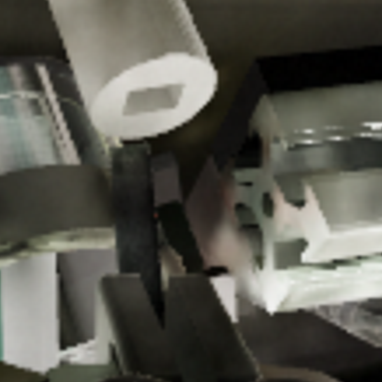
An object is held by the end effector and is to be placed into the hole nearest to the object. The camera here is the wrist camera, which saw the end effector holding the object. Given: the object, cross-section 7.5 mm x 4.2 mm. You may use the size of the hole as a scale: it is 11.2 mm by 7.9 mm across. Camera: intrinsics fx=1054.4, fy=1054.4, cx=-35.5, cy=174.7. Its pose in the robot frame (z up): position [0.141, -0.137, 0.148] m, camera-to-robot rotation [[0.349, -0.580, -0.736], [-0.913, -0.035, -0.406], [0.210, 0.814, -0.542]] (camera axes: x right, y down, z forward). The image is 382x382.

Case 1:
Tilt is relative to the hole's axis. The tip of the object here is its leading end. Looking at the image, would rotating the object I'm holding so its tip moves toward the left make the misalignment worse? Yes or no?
No
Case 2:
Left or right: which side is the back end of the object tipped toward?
Left
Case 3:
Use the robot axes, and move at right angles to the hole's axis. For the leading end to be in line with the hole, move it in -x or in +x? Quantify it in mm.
+x, 6.6 mm
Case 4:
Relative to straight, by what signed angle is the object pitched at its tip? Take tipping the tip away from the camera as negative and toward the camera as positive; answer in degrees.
-7°
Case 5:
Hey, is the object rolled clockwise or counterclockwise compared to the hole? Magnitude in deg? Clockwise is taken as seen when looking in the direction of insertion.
Hard to tell from this view: somewhere between 5° clockwise and 32° counterclockwise. I'd look again from closer, or from another side.
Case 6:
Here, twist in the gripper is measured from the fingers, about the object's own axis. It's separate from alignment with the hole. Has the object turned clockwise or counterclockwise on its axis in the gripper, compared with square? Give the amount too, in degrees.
Can't tell exactly from this view: somewhere between 14° clockwise and 24° counterclockwise. I'd look again from closer, or from another side.
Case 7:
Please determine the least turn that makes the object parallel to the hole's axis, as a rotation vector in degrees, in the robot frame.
[14, 3, 0]
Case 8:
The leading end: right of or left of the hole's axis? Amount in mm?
Left, 7.4 mm
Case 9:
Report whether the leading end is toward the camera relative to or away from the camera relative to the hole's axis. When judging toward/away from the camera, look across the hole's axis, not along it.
Away
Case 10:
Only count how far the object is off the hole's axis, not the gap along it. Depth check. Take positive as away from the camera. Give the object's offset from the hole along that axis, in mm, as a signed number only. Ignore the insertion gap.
+2.3
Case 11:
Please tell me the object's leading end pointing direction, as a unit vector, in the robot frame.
[0.05, -0.23, -0.97]
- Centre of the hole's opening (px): (153, 99)
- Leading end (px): (129, 150)
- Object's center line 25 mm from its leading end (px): (138, 265)
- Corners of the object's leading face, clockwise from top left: (108, 145), (149, 141), (150, 154), (110, 158)
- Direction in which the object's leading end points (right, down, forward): [0.03, -0.81, 0.58]
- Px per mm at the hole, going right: 5.4
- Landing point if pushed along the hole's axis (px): (118, 119)
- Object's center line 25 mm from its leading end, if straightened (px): (171, 264)
